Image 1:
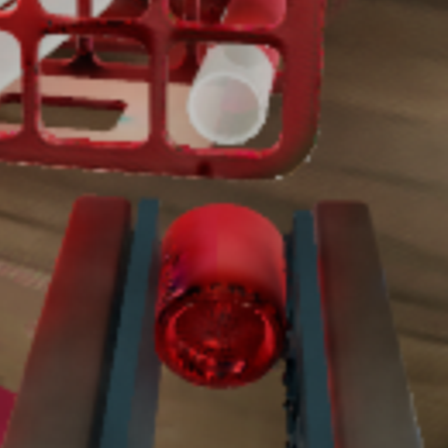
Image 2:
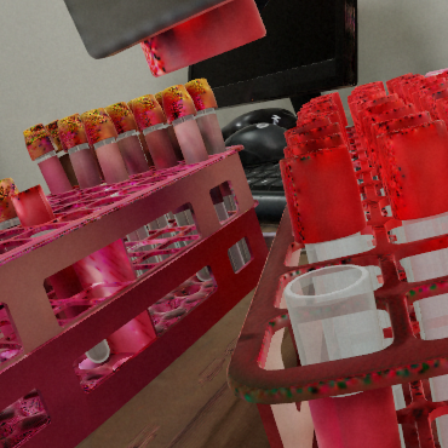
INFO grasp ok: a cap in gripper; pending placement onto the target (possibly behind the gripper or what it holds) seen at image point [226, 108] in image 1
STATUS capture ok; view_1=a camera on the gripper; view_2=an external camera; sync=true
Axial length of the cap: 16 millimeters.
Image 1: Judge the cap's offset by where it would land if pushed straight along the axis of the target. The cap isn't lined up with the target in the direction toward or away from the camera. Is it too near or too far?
Too far
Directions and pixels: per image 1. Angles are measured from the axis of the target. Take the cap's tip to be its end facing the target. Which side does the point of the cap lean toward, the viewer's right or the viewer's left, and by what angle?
The viewer's left, 5.9°
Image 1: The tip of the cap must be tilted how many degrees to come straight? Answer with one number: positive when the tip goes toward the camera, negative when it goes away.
-4.1°
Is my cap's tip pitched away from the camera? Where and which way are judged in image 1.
No.
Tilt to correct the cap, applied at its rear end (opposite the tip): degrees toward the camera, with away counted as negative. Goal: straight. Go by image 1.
4.1°
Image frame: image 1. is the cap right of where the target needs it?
yes
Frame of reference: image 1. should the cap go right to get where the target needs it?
no
